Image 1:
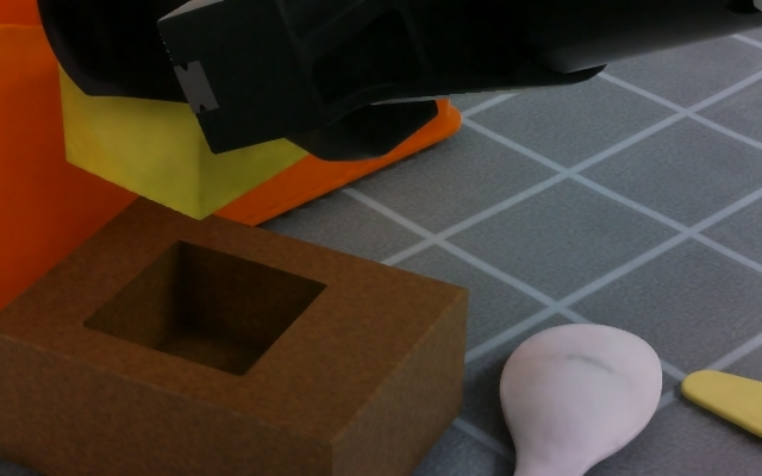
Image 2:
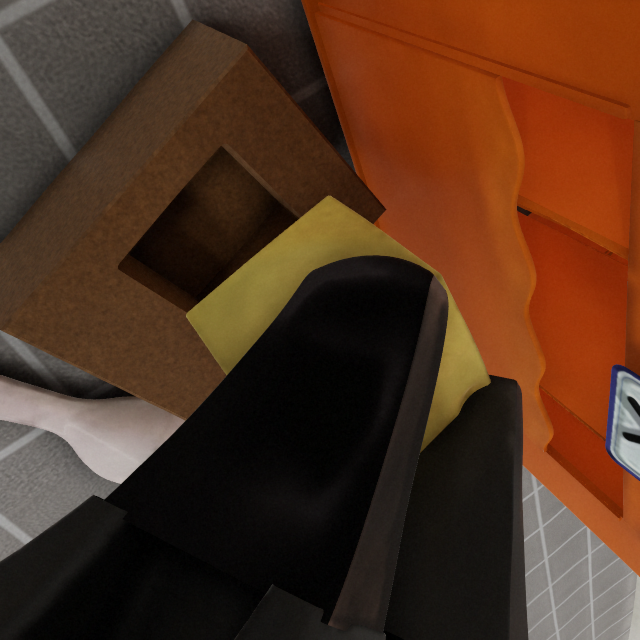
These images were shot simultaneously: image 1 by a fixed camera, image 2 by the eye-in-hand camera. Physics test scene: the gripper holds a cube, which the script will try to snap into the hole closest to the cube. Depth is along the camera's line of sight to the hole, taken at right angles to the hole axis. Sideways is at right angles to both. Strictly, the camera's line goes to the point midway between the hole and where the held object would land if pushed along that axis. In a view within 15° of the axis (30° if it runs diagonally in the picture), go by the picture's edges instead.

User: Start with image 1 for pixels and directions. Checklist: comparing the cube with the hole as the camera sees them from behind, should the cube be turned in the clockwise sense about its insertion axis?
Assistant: No
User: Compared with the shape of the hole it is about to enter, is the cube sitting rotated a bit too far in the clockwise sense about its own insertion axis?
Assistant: Yes
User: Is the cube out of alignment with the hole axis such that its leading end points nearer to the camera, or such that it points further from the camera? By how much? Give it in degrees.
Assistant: 0°
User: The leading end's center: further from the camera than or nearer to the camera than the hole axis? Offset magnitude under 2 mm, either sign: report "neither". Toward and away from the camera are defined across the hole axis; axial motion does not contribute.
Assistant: neither
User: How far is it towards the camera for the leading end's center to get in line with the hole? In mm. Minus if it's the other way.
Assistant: 1
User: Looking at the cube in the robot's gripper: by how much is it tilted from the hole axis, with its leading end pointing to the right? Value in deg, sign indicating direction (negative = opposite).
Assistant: 1
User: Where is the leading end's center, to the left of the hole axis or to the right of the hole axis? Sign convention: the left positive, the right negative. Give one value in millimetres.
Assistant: 2
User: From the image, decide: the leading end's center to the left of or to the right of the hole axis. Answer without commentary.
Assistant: Left
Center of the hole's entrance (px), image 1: [207, 304]
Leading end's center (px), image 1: [194, 155]
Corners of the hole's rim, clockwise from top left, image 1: [79, 325], [178, 238], [331, 284], [240, 377]
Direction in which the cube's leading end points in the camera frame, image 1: [-0.01, 0.85, 0.53]
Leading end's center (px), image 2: [298, 309]
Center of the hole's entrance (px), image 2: [224, 248]
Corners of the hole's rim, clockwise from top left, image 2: [224, 140], [318, 233], [224, 338], [114, 266]
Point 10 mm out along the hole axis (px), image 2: [242, 267]
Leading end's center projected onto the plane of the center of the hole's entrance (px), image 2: [230, 241]
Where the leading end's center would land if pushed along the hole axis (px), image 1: [198, 301]
